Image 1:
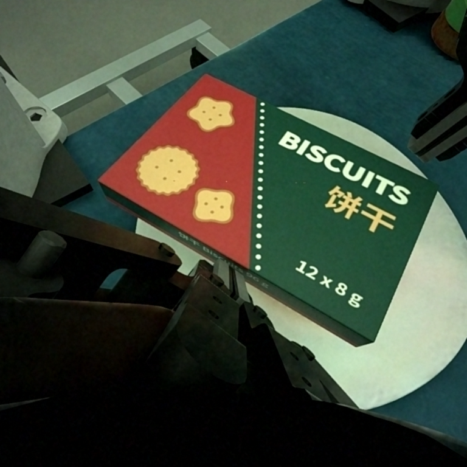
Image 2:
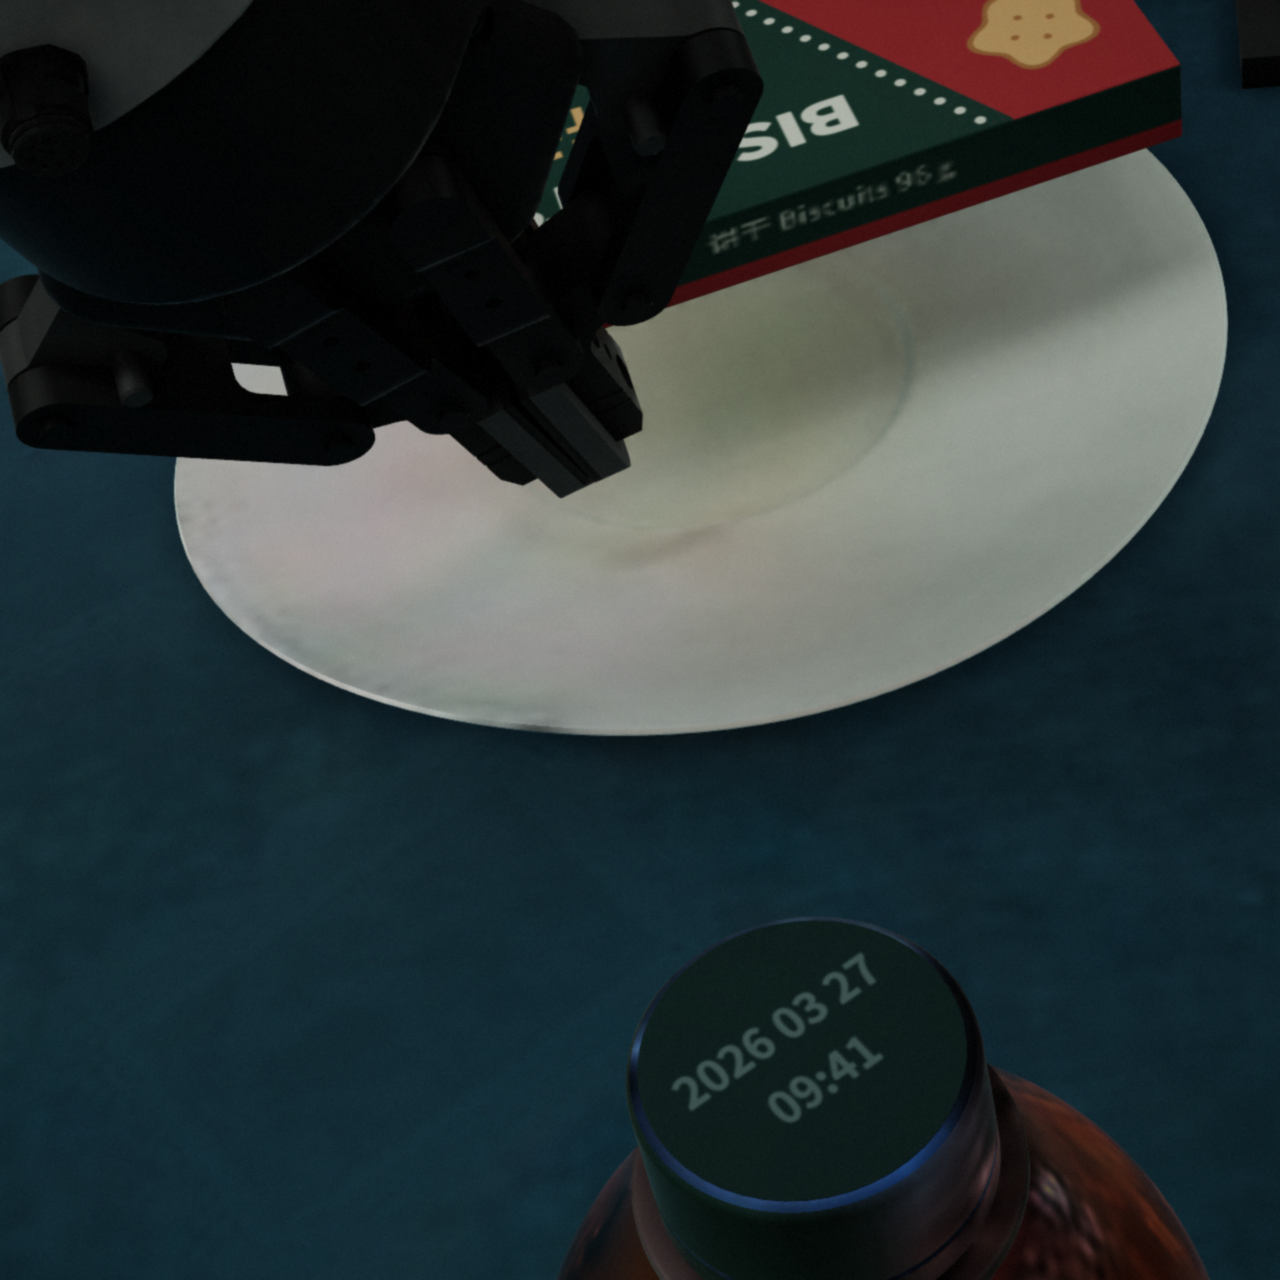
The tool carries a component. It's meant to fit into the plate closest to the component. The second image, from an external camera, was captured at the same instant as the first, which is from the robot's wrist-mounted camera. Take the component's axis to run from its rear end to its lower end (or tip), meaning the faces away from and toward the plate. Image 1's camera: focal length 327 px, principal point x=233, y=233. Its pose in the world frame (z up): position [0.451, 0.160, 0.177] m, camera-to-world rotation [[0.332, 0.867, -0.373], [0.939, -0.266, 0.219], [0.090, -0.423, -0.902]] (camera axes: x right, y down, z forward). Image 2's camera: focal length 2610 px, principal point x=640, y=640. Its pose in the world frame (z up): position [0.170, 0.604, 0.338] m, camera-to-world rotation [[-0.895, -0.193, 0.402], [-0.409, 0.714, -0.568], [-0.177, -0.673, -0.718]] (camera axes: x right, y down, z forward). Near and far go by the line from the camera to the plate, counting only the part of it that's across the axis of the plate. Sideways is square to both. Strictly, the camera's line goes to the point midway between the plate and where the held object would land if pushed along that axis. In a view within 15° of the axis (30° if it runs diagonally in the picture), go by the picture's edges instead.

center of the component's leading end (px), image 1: x=271, y=200
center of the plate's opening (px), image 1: x=309, y=233
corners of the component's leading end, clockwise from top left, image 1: x=206, y=93, x=419, y=201, x=363, y=352, x=106, y=199
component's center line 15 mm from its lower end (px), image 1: x=277, y=184
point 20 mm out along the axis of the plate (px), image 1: x=319, y=219
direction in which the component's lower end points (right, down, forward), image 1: [-0.09, 0.43, 0.90]
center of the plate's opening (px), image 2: x=681, y=341
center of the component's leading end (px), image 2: x=765, y=122
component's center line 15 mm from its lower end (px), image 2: x=754, y=60
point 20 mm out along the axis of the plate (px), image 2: x=664, y=265
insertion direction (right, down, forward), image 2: [0.18, 0.67, 0.72]
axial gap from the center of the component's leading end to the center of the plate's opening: 35.4 mm
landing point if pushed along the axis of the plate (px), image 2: x=789, y=259
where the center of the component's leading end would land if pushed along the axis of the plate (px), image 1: x=260, y=229
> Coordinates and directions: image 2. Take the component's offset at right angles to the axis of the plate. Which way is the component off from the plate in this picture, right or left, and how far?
Right, 25.2 mm
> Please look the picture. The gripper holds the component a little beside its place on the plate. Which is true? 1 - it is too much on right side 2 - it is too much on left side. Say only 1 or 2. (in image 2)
1
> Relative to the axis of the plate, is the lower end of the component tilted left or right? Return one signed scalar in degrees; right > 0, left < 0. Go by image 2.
-0.3
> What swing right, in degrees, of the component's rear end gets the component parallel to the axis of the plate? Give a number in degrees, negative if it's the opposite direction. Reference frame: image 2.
-0.3
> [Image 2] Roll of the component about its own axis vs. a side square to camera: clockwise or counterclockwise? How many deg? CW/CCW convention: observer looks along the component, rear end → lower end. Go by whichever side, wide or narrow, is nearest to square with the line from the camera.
counterclockwise, 11.7°
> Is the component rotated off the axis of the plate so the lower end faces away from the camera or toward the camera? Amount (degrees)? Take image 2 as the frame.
away, 0.6°
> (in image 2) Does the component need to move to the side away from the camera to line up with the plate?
No
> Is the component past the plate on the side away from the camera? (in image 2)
Yes
